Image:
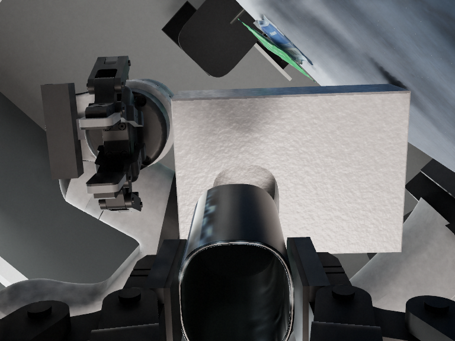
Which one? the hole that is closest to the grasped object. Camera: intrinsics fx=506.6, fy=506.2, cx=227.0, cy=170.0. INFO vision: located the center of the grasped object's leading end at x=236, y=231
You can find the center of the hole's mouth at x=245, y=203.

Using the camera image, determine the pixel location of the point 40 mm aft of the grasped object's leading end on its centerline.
x=236, y=286
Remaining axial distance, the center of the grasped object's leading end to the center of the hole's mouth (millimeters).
60.9 mm
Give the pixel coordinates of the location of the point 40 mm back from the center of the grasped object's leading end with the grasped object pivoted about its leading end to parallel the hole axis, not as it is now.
x=235, y=283
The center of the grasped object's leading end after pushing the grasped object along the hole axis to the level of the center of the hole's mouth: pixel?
x=236, y=183
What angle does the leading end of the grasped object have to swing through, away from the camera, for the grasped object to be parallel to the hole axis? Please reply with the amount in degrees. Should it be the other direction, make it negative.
1
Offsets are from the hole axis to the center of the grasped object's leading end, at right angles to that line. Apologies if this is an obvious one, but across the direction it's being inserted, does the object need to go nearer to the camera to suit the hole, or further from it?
further
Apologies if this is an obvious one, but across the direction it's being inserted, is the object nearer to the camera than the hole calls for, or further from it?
nearer
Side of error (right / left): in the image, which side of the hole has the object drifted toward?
Left
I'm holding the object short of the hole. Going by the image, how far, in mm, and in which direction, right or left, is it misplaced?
4.1 mm, left
